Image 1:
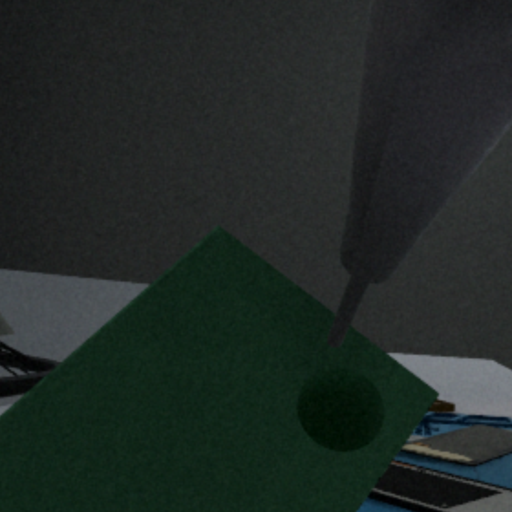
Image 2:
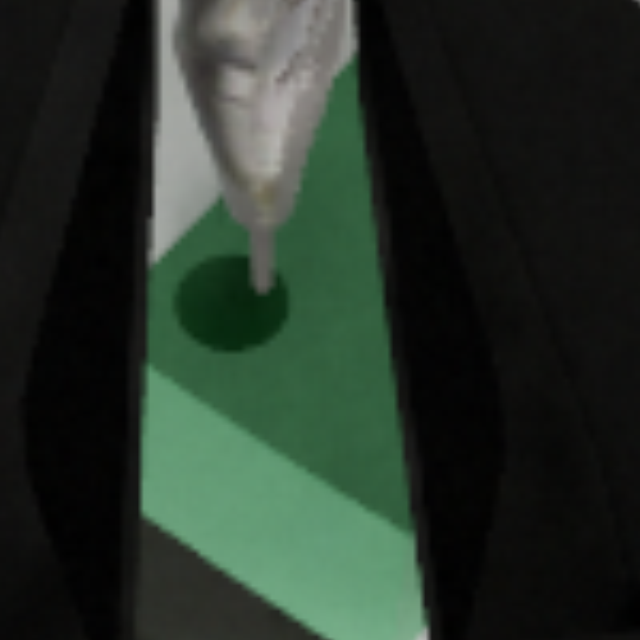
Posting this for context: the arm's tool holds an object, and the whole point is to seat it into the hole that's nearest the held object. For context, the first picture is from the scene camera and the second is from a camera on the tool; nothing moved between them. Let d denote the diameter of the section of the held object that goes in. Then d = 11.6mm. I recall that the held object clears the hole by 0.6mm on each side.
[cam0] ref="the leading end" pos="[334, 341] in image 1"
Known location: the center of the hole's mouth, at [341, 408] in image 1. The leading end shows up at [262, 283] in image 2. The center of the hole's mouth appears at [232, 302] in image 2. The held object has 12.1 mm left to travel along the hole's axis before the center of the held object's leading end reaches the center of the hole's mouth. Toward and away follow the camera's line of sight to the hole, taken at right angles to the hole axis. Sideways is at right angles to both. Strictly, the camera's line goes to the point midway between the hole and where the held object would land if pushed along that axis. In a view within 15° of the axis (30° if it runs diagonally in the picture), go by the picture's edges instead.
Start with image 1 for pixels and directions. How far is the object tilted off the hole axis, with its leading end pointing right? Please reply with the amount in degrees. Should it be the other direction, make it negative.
2

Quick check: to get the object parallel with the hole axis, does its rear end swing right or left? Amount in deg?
Right, 2°
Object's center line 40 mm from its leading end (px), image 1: [437, 93]
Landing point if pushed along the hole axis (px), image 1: [315, 378]
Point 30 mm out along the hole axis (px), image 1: [406, 307]
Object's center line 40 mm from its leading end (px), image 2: [256, 73]
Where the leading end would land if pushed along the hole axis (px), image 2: [265, 337]
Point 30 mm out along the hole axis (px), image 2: [220, 152]

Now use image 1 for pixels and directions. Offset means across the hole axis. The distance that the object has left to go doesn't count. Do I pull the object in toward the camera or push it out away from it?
Pull it in toward the camera, 2.2 mm.

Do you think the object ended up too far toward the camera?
No

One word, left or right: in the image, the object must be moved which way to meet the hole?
right

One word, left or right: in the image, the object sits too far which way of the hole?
left

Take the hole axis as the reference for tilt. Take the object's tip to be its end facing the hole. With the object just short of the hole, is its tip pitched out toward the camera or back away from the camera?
Out toward the camera

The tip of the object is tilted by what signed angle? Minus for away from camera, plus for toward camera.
+3°

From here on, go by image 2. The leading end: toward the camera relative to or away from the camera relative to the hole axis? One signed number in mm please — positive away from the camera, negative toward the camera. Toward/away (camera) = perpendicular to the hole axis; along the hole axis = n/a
-4.7
